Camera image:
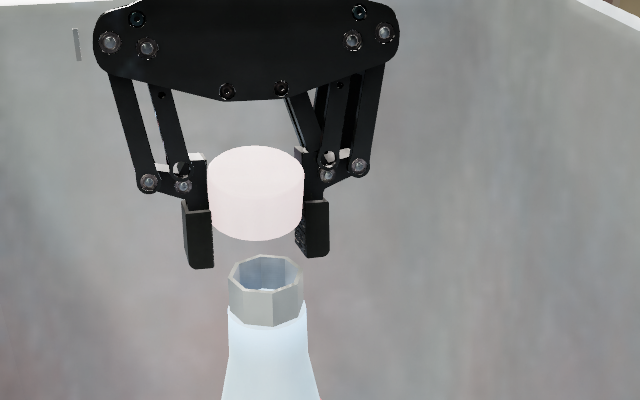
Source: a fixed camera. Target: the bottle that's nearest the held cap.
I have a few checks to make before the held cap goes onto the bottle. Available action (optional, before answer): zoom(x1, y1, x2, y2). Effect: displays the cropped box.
zoom(190, 140, 380, 330)
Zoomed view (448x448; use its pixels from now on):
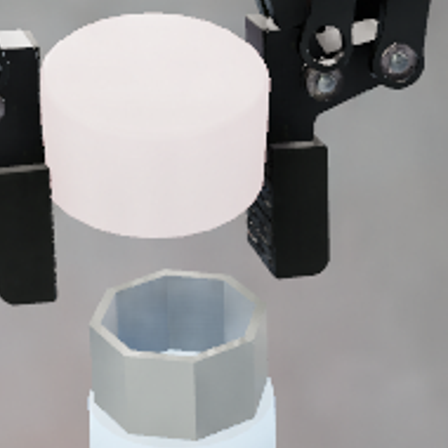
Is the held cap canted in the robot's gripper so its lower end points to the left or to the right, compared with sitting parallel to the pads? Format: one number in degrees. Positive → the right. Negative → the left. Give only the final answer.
0
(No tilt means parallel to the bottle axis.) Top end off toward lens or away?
toward
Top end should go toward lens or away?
away
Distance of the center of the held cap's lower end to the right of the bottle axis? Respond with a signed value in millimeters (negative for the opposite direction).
-2.7
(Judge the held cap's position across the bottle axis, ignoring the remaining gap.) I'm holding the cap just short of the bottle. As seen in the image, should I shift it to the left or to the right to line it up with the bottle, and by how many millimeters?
To the right, 2.7 mm
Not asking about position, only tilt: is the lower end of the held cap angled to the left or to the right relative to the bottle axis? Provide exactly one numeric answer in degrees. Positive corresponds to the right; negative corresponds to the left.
-3
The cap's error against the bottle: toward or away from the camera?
Away
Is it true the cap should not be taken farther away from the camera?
Yes
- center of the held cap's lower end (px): (153, 169)
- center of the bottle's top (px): (178, 313)
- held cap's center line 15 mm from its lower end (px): (155, 76)
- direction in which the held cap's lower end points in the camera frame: [-0.06, 0.82, 0.58]
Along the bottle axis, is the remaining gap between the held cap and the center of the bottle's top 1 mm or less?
no
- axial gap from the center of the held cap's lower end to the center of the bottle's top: 20.8 mm
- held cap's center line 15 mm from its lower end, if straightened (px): (149, 68)
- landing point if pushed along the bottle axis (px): (158, 301)
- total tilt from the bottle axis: 9 degrees
